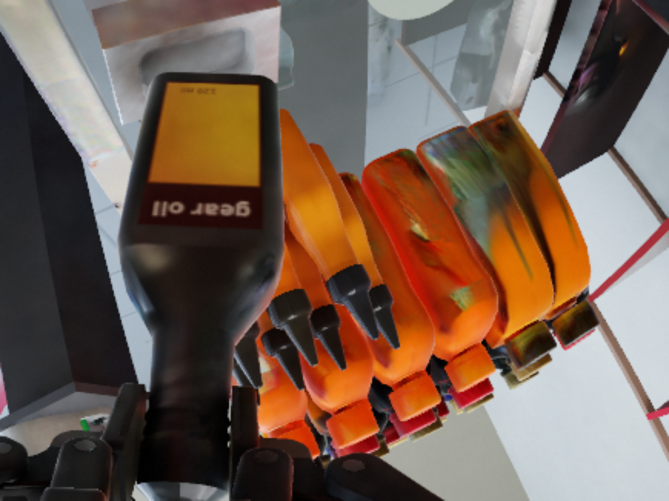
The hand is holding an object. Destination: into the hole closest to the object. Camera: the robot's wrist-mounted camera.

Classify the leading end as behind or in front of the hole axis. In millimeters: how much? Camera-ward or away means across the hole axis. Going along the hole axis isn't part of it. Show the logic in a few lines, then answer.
Leading end at (214, 99), hole at (198, 66)
Gap along the axis ≈ 24.6 mm
Pushed straight in, it lands at (198, 67)
Its miss has a component of 0.6 px away from the viewer
Scale that way ≈ 1.47 px/mm
Offset = 0.6 / 1.47 = 0.4 mm
=> 0.4 mm behind
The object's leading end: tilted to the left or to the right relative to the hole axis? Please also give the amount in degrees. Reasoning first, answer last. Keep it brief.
Leading end at (214, 99)
50 mm back along its center line: (207, 177)
If it were straight, that would be at (252, 181)
The difference has a component of 38.6 px to the left
At about 2.48 px/mm, that's 38.6 / 2.48 = 15.6 mm
Its back end leans asin(15.6 / 50) = 18° that way, so its leading end points to the right
=> 18° right
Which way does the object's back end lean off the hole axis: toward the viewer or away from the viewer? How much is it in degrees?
13° toward
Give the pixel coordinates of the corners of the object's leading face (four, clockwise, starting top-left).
(152, 69), (276, 73), (271, 128), (157, 124)
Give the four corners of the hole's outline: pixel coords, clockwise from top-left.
(135, 53), (254, 23), (254, 78), (146, 107)
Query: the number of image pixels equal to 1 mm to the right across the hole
2.0
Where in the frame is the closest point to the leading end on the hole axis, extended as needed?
(214, 99)
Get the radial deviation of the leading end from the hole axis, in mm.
0.6
